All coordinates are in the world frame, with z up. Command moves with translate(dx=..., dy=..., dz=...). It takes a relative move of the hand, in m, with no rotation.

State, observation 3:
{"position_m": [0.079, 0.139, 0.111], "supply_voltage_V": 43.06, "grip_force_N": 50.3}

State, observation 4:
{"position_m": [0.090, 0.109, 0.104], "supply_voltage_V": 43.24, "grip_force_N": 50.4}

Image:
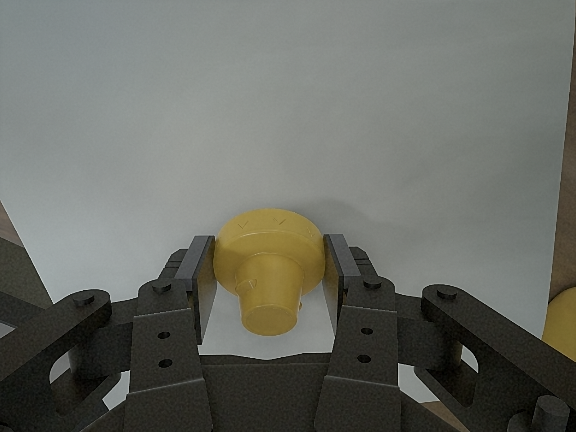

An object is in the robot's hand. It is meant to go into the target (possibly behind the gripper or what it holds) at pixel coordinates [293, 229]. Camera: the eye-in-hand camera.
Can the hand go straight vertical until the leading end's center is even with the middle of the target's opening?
translate(dx=0.000, dy=0.000, dz=-0.012)
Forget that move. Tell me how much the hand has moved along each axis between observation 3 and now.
[0.011, -0.030, -0.007]
